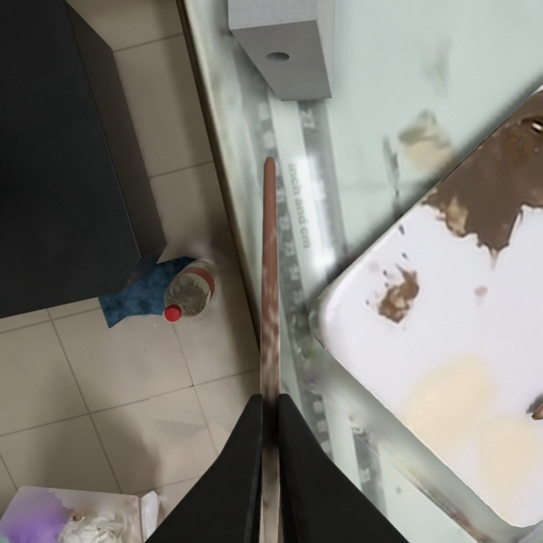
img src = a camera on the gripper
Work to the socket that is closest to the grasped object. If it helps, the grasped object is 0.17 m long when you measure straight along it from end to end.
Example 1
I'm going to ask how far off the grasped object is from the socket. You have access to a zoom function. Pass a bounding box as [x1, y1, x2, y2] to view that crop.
[130, 10, 400, 280]
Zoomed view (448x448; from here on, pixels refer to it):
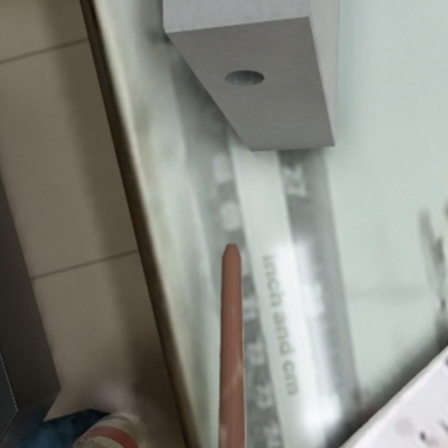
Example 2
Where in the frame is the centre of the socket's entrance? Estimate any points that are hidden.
(244, 78)
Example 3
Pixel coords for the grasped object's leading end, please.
(231, 244)
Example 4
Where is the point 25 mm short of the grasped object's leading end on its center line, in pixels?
(232, 400)
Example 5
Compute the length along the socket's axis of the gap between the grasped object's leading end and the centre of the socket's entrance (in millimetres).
23.4 mm
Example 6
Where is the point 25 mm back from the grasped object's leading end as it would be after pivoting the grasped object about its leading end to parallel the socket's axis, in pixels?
(232, 399)
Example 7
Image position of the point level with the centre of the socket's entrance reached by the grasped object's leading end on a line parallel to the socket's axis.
(230, 82)
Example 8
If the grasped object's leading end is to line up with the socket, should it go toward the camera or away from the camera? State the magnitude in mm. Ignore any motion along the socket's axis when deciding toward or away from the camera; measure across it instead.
Toward, 1.7 mm
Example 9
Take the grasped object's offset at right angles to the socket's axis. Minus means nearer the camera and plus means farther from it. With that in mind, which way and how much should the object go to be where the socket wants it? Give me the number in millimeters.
-1.7 mm
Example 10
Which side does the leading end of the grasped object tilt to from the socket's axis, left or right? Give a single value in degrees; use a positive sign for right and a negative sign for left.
0
